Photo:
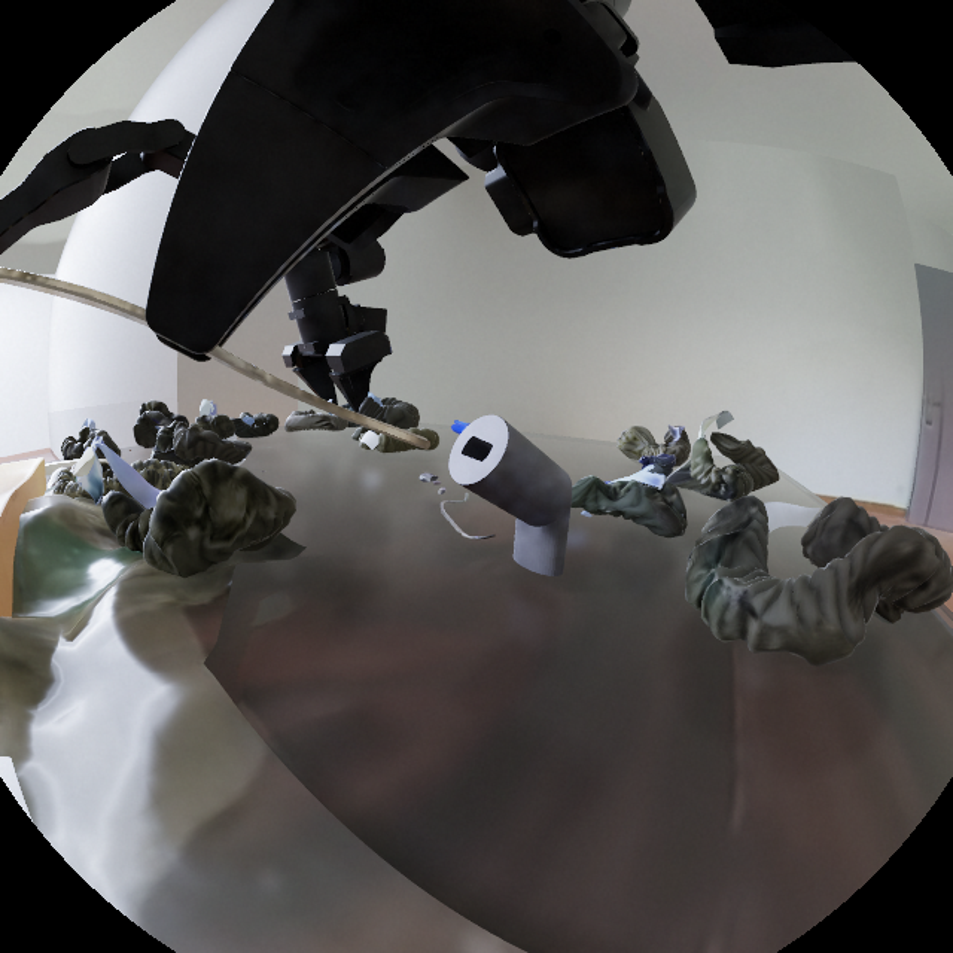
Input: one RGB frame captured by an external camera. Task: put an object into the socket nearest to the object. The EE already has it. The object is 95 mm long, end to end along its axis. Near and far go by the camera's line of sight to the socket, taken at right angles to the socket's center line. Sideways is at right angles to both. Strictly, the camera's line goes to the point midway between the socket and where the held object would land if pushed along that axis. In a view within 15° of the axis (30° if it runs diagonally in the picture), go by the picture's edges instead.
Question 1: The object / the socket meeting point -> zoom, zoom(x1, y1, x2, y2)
zoom(310, 300, 550, 540)
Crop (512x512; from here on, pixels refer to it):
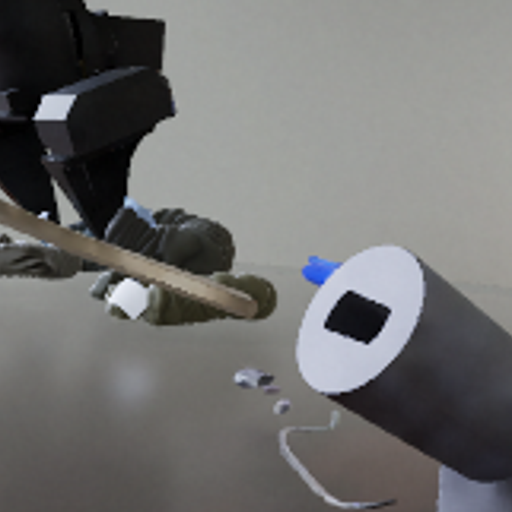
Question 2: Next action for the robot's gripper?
Swing the object's back end 8° toward the top of the picture, pivoting on its leading end. Move the object 5 mm toward the top of the picture and 4 mm further from the camera. Then push it straight in.
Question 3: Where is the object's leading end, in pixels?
[256, 309]
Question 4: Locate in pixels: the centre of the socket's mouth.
[357, 316]
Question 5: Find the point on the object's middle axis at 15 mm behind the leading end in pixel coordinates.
[107, 248]
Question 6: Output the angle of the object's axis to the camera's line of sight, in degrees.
59
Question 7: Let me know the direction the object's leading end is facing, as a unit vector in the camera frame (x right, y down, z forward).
[0.72, 0.28, 0.64]
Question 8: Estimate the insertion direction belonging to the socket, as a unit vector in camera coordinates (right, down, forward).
[0.65, 0.41, 0.64]
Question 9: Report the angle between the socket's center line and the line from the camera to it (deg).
53
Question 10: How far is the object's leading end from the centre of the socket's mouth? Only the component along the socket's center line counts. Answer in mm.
13 mm
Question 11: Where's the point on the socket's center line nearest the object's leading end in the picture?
[267, 255]
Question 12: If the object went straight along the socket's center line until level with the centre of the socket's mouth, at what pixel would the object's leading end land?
[349, 368]
